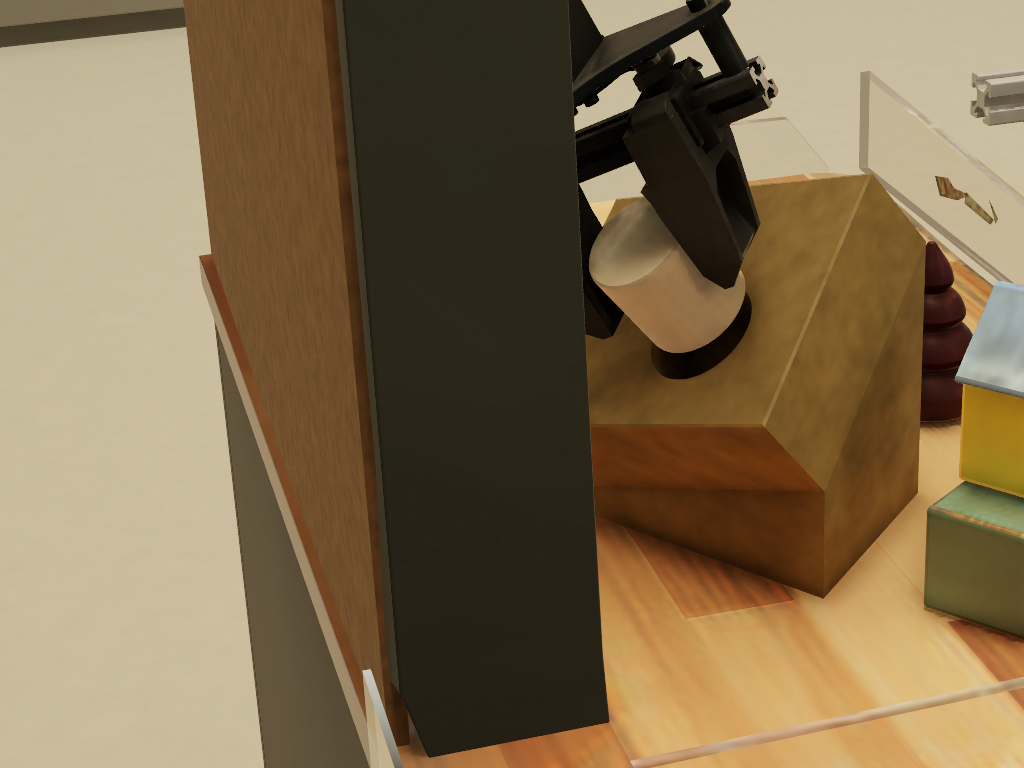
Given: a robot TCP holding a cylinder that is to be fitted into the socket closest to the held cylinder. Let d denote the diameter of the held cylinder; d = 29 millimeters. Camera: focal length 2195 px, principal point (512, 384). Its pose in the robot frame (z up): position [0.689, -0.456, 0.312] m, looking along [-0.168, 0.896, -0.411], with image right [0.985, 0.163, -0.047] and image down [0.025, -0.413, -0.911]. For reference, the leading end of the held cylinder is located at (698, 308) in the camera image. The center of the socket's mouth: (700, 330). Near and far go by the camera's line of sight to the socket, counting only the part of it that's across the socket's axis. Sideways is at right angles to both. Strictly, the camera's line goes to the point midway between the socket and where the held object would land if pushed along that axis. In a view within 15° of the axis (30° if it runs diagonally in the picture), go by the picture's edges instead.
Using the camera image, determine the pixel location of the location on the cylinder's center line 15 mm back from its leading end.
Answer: (667, 274)
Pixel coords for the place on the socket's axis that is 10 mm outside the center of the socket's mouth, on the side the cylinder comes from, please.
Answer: (679, 307)
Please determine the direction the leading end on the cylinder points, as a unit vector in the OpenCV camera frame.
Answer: [0.58, 0.55, 0.60]
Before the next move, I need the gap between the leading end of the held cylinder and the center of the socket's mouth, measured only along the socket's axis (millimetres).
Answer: 4
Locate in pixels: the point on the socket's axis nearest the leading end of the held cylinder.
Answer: (693, 322)
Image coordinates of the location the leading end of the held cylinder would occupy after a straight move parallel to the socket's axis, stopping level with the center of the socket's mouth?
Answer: (706, 316)
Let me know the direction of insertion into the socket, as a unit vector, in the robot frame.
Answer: [0.50, 0.37, -0.78]
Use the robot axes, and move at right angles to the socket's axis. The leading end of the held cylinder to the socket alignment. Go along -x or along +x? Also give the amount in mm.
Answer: 1 mm -x
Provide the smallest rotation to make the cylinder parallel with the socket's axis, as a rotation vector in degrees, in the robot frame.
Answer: [-2, 0, -1]
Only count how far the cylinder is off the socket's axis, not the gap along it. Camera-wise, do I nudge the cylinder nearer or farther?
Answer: nearer
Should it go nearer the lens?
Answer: Yes
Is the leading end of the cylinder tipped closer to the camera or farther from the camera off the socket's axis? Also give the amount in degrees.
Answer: 2° farther
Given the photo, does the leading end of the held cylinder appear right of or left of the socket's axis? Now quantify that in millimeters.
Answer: 4 mm right
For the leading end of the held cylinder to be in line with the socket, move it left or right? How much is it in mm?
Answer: 4 mm left
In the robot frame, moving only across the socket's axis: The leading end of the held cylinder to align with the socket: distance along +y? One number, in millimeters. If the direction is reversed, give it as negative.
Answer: -4
